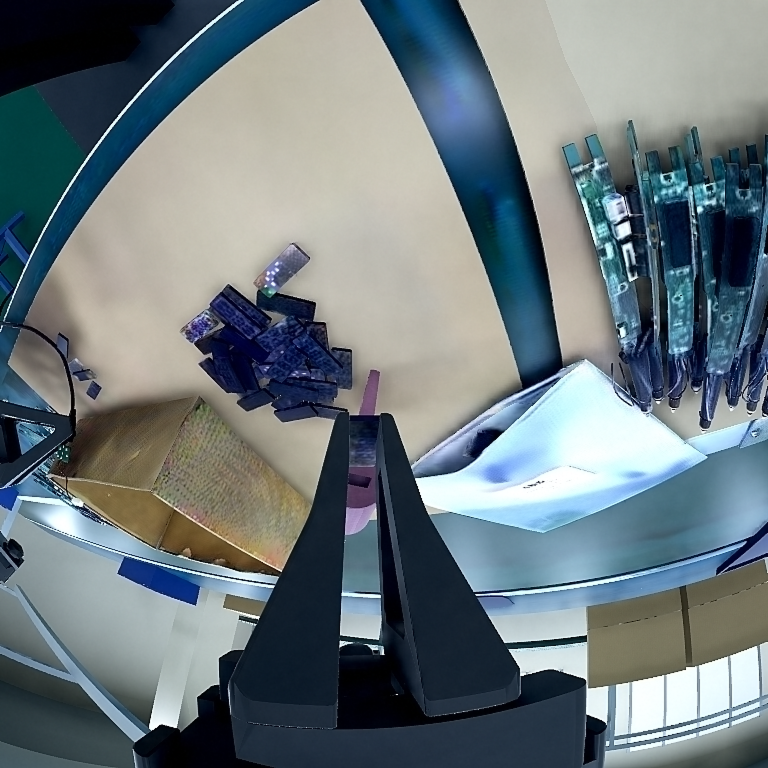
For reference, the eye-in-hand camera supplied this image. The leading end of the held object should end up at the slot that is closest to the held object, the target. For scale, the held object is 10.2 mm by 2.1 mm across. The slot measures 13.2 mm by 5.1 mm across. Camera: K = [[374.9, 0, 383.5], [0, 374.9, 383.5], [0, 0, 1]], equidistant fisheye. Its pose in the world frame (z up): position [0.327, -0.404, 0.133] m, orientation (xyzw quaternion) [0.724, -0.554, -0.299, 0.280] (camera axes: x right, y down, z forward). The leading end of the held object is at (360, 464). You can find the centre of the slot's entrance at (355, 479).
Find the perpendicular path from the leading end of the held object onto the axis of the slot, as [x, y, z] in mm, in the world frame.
[0.0, -0.7, -4.7]
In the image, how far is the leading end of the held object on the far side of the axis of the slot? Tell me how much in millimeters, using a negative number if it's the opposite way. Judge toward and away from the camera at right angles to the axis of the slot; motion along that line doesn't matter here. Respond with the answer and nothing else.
-4.7
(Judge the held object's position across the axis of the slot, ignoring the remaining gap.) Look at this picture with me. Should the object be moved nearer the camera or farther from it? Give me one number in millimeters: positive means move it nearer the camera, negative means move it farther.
-4.7 mm
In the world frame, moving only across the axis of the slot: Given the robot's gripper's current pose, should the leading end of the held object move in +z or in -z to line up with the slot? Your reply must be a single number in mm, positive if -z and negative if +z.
4.7
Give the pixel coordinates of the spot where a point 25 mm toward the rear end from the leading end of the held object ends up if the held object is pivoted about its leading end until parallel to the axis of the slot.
(373, 425)
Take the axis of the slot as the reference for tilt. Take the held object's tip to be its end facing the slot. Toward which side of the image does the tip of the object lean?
Right
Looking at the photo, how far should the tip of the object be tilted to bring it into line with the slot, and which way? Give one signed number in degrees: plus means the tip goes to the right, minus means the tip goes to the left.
-6°
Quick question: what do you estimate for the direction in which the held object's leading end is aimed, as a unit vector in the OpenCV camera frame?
[-0.10, 0.65, 0.75]
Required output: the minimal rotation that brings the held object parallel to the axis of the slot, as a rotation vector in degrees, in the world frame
[0, 0, -6]
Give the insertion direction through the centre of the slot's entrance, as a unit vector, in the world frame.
[-1.00, 0.00, 0.00]
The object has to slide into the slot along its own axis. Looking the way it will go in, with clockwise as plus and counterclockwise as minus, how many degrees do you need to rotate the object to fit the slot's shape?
+12°
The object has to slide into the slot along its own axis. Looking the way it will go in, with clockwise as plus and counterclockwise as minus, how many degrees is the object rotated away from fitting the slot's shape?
-12°
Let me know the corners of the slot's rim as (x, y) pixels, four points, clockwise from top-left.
(340, 471), (371, 477), (370, 488), (338, 481)
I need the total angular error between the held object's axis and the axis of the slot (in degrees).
6°
